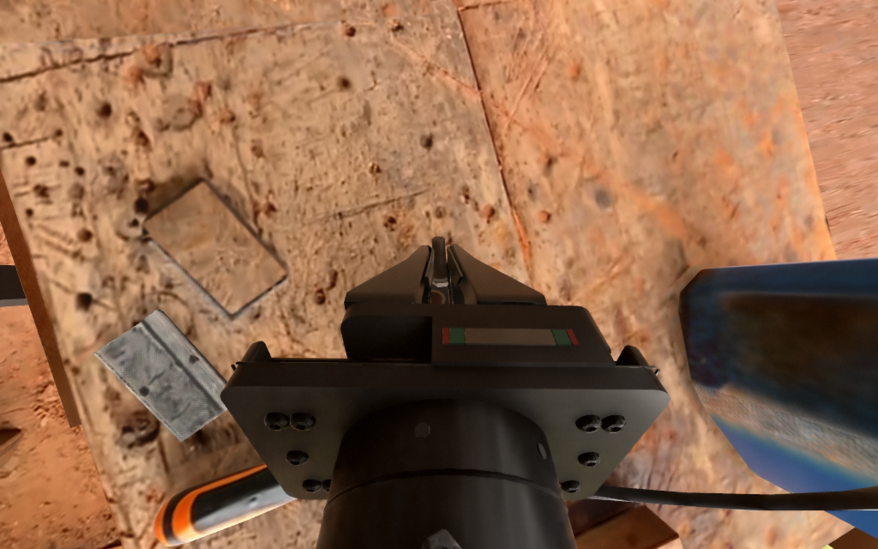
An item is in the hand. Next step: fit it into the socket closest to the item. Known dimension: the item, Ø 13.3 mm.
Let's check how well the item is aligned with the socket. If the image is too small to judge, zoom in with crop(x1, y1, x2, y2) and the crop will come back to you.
crop(380, 200, 500, 320)
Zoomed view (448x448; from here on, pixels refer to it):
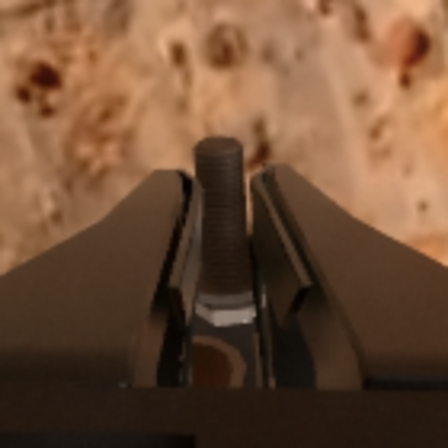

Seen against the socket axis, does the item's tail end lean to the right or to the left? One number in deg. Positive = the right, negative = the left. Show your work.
Leading end at (229, 312)
20 mm back along its center line: (220, 186)
If it were straight, that would be at (211, 194)
The difference has a component of 10.9 px to the right
At about 7.19 px/mm, that's 10.9 / 7.19 = 1.5 mm
Its tail end leans asin(1.5 / 20) = 4° that way, so its leading end points to the left
So: 4

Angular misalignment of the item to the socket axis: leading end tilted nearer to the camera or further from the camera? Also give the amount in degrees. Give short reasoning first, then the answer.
If it were straight, the item would be seen about 55° from end-on
It's seen about 62° from end-on
Its tail end leans 62 - 55 = 7° further from the camera, so its leading end points nearer to the camera
So: 7° nearer

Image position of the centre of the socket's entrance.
(178, 375)

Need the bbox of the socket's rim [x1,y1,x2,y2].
[124, 342, 232, 412]

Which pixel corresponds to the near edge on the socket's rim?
(183, 410)

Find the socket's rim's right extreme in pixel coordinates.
(233, 366)

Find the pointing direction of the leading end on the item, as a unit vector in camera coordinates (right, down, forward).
[0.07, 0.89, 0.44]

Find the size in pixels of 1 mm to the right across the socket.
6.7

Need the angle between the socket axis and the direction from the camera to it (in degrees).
53

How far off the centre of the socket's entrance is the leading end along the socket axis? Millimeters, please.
8.0 mm

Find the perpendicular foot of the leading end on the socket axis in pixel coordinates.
(170, 333)

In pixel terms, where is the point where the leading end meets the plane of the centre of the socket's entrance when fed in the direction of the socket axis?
(236, 355)
